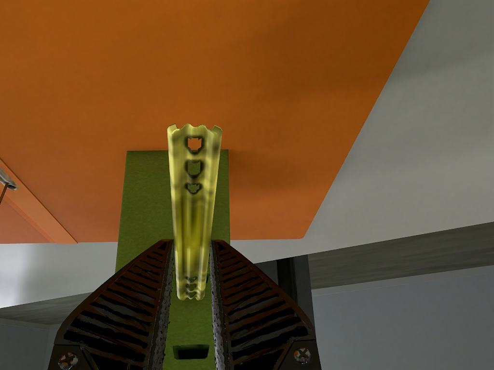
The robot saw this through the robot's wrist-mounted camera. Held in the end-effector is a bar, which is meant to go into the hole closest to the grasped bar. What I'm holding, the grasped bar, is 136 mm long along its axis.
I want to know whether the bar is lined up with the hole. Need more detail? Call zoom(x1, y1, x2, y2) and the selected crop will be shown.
zoom(130, 240, 240, 350)
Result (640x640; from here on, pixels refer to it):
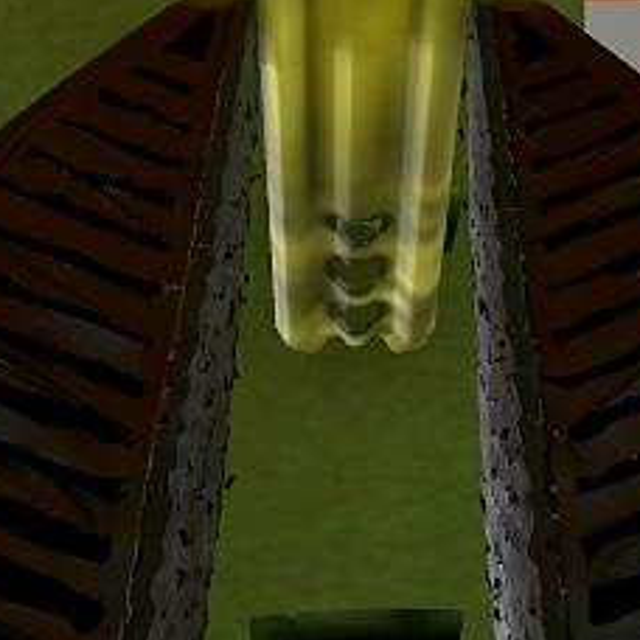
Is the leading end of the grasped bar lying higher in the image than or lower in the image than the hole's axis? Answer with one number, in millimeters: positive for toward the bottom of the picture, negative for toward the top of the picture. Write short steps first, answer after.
Leading end at [355, 342], hole at [364, 222]
Gap along the axis ≈ 8.7 mm
Pushed straight in, it lands at [363, 361]
Its miss has a component of 138.9 px toward the bottom of the picture
Scale that way ≈ 11.09 px/mm
Offset = 138.9 / 11.09 = 12.5 mm
Answer: +12.5
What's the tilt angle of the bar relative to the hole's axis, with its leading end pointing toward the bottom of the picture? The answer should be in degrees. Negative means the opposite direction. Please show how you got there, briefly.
Leading end at [355, 342]
50 mm back along its center line: [360, 124]
If it were straight, that would be at [294, 197]
The difference has a component of 75.2 px toward the top of the picture
At about 14.17 px/mm, that's 75.2 / 14.17 = 5.3 mm
Its rear end leans asin(5.3 / 50) = 6° that way, so its leading end points toward the bottom of the picture
Answer: +6
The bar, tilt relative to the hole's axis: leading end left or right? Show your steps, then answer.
Leading end at [355, 342]
50 mm back along its center line: [360, 124]
If it were straight, that would be at [294, 197]
The difference has a component of 60.7 px right
At about 14.45 px/mm, that's 60.7 / 14.45 = 4.2 mm
Its rear end leans asin(4.2 / 50) = 5° that way, so its leading end points left
Answer: left
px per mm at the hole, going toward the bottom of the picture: 10.8
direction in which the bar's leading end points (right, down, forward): [-0.12, 0.53, 0.84]
